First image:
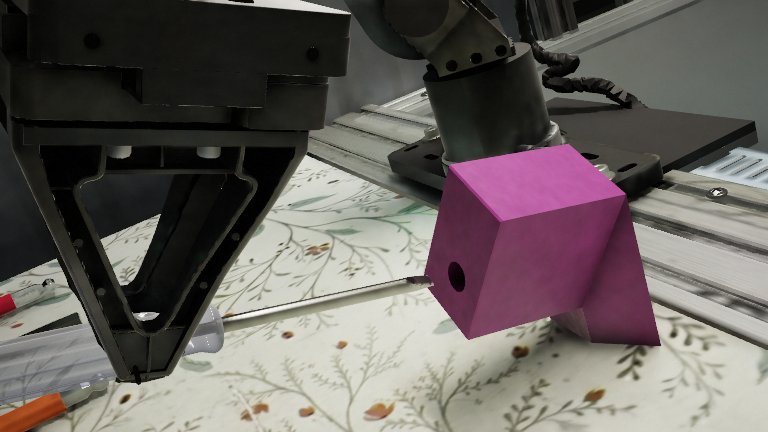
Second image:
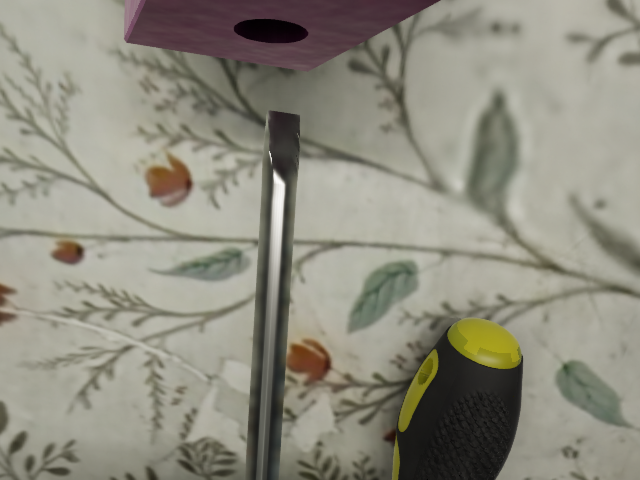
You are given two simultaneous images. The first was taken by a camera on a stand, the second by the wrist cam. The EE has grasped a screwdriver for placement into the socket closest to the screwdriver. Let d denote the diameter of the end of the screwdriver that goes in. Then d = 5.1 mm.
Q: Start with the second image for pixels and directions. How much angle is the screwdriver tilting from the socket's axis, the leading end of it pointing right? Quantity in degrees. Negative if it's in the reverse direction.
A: 1
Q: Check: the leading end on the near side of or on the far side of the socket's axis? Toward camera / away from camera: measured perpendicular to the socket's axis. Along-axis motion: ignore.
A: Near side
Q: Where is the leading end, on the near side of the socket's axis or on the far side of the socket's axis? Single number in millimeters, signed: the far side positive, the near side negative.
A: -2.1
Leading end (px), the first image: (430, 280)
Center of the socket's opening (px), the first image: (456, 276)
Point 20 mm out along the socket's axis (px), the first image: (404, 289)
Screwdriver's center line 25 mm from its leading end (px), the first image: (361, 295)
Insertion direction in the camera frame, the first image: [0.88, -0.17, 0.45]
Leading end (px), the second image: (283, 112)
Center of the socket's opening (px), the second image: (271, 31)
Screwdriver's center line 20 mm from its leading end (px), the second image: (275, 257)
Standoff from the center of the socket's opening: 11.6 mm
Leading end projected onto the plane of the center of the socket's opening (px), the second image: (286, 27)
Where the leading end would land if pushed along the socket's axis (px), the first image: (460, 272)
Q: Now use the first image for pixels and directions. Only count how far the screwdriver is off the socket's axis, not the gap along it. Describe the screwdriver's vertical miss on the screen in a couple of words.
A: Too far up
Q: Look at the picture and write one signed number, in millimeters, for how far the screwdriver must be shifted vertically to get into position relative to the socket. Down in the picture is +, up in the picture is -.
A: +1.0 mm
